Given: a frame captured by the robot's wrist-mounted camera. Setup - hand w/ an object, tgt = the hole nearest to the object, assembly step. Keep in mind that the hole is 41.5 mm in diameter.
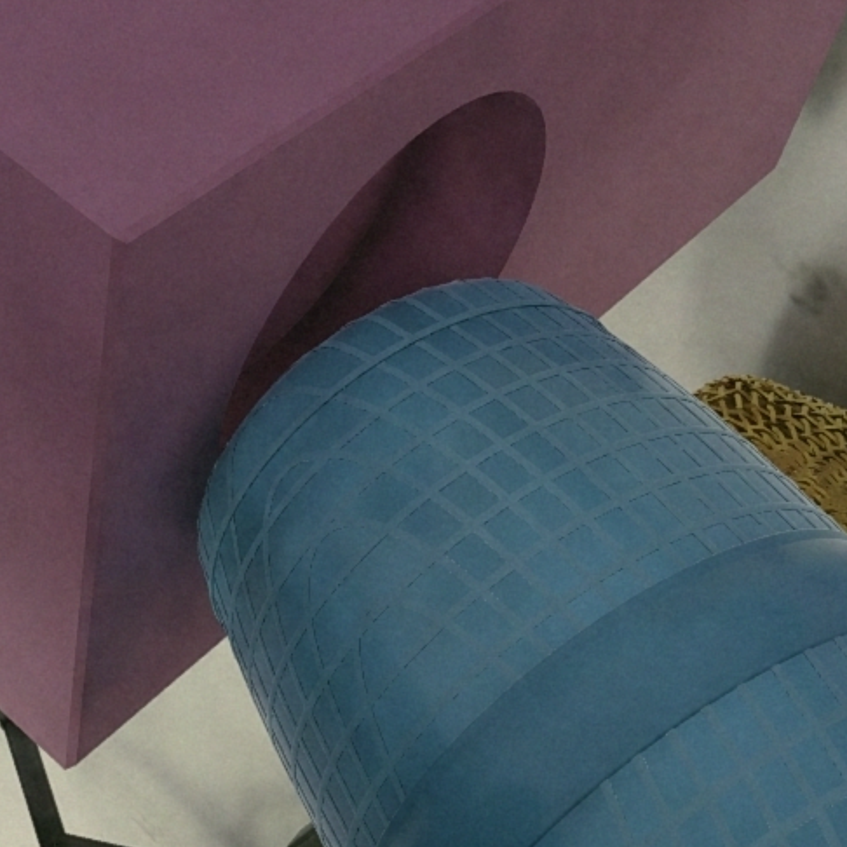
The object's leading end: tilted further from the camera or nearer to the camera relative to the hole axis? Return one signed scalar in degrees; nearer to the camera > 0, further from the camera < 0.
-15
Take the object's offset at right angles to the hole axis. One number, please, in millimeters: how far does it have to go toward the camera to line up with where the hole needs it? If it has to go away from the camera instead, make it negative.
-1.7 mm
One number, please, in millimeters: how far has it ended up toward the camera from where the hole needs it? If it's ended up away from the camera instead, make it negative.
+1.7 mm
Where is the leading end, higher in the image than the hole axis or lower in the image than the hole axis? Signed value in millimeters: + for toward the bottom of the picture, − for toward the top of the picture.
8.8
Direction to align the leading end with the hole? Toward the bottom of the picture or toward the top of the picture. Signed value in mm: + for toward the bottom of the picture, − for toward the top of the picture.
-8.8
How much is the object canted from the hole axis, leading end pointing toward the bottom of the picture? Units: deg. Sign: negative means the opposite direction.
-12
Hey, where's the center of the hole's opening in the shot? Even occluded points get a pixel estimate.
(390, 306)
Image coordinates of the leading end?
(377, 431)
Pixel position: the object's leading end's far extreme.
(455, 497)
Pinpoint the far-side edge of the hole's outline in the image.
(446, 356)
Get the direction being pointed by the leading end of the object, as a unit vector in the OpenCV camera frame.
[-0.51, -0.65, 0.56]
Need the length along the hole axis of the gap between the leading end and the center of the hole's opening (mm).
6.3 mm
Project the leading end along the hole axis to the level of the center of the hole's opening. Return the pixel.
(320, 386)
